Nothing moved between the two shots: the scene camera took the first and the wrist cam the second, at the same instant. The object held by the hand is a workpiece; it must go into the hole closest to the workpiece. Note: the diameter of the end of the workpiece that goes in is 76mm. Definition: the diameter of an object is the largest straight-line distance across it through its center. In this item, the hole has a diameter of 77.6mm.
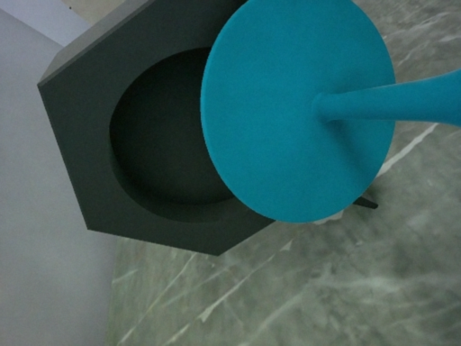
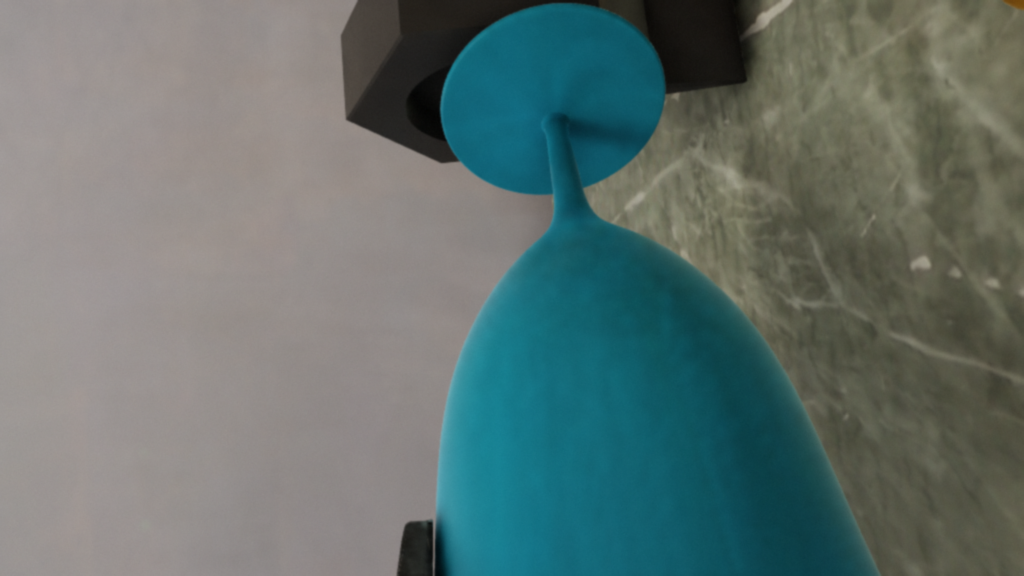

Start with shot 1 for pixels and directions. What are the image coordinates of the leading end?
[308, 108]
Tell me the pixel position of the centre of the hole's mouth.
[211, 148]
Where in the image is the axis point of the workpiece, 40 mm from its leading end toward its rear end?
[417, 101]
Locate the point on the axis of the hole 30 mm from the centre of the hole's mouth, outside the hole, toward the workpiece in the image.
[228, 193]
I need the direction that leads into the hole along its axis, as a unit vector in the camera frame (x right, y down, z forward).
[-0.23, -0.55, 0.80]
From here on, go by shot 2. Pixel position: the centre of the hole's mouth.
[503, 105]
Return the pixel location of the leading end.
[552, 109]
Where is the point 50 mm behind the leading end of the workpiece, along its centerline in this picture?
[573, 214]
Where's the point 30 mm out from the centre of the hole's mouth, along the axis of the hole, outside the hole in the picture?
[511, 177]
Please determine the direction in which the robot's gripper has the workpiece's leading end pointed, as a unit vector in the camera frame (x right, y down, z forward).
[-0.08, -0.79, 0.61]
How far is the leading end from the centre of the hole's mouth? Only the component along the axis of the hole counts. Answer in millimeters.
20 mm
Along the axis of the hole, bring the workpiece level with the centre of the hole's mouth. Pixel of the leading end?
[546, 56]
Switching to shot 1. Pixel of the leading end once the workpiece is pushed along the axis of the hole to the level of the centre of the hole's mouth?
[287, 87]
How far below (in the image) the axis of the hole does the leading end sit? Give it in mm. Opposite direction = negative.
-22
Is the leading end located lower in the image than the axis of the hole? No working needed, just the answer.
no
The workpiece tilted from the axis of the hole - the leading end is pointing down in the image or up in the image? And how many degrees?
down, 24°
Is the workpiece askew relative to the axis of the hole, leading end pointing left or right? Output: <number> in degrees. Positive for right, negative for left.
-12
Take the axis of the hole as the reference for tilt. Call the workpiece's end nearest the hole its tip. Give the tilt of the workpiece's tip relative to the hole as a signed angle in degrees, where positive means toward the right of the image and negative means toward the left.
-12°
